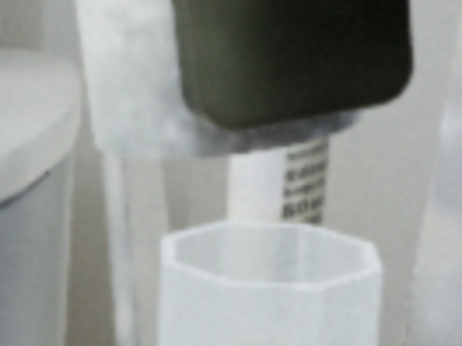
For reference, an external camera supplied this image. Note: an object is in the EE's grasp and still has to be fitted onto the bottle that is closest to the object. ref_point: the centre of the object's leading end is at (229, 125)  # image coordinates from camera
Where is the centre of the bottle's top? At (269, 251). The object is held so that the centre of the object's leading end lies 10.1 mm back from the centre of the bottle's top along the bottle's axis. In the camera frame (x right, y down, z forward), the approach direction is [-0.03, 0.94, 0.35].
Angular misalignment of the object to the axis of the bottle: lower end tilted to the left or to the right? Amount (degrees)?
9° right
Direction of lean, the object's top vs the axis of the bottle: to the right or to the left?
left
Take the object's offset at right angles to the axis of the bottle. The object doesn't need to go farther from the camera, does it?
No, it doesn't.
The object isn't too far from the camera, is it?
Yes, it is.
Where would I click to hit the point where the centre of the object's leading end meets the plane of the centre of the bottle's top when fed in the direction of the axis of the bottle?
(223, 217)
